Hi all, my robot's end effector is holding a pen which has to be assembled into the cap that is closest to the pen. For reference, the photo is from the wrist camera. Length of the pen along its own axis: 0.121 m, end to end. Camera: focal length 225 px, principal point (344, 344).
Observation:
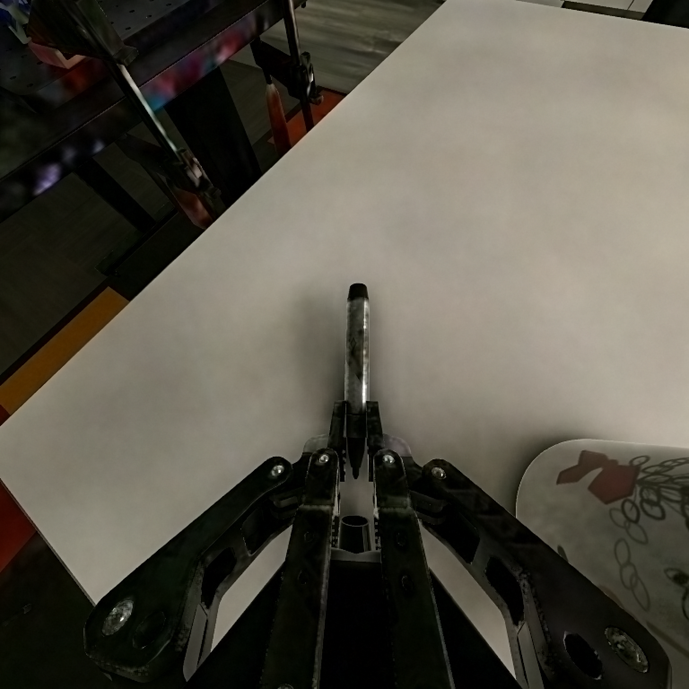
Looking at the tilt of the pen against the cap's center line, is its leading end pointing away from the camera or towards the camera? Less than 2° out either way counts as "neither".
away
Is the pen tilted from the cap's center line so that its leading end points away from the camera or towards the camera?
away
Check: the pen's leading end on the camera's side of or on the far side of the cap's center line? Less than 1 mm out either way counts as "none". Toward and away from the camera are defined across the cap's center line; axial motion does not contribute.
far side
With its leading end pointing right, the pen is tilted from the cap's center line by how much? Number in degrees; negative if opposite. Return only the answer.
0
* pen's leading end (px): (355, 479)
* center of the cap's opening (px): (354, 520)
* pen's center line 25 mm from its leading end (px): (356, 433)
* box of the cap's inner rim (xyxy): [341, 515, 367, 525]
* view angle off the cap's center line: 72°
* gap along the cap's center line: 18.2 mm
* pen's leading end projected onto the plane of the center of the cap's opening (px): (354, 517)
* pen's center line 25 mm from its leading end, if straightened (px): (356, 432)
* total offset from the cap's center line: 4.5 mm
